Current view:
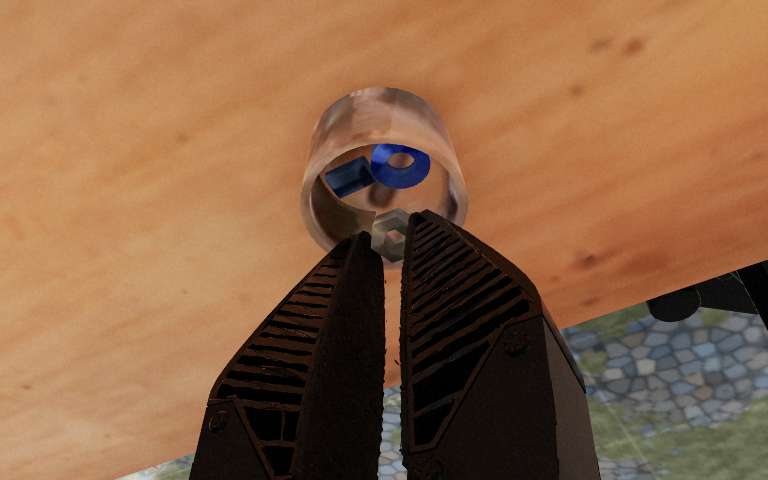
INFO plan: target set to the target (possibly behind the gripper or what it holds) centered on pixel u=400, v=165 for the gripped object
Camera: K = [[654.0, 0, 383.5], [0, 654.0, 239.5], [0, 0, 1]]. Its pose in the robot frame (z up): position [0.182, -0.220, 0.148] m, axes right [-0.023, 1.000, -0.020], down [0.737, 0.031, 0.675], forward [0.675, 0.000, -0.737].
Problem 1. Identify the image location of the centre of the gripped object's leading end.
[397, 230]
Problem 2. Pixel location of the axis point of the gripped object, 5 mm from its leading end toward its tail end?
[394, 240]
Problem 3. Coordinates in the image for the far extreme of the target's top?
[400, 189]
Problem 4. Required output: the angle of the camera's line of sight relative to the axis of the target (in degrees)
36°
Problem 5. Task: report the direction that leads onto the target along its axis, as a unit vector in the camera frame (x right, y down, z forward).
[0.02, -0.68, 0.74]
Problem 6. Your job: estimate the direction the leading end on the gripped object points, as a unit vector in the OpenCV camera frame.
[0.17, -0.48, 0.86]
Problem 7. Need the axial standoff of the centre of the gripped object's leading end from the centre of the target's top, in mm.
18.9 mm
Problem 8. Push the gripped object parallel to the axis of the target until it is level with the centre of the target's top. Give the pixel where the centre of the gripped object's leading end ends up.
[397, 184]
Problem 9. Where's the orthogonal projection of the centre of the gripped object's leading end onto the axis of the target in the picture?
[400, 211]
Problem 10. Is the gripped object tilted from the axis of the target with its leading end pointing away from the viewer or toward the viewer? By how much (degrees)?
away, 14°
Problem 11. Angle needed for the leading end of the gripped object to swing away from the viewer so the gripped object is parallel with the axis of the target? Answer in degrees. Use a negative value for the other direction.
-14
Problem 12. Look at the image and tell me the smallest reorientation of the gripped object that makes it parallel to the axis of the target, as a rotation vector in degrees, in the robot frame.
[-9, 13, 0]
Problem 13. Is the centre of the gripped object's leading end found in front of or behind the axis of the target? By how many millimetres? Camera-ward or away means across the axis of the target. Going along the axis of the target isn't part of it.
behind, 6.4 mm
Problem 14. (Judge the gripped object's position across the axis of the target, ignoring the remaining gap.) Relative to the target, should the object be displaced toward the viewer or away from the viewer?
Toward the viewer
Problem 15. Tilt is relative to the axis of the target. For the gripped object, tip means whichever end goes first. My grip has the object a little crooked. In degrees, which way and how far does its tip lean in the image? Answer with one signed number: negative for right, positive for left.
-9°
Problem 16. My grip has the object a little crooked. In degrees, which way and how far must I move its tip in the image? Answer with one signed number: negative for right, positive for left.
9°
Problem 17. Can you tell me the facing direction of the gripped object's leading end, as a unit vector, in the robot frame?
[0.23, 0.16, -0.96]
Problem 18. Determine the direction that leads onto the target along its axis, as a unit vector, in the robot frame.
[0.00, 0.00, -1.00]
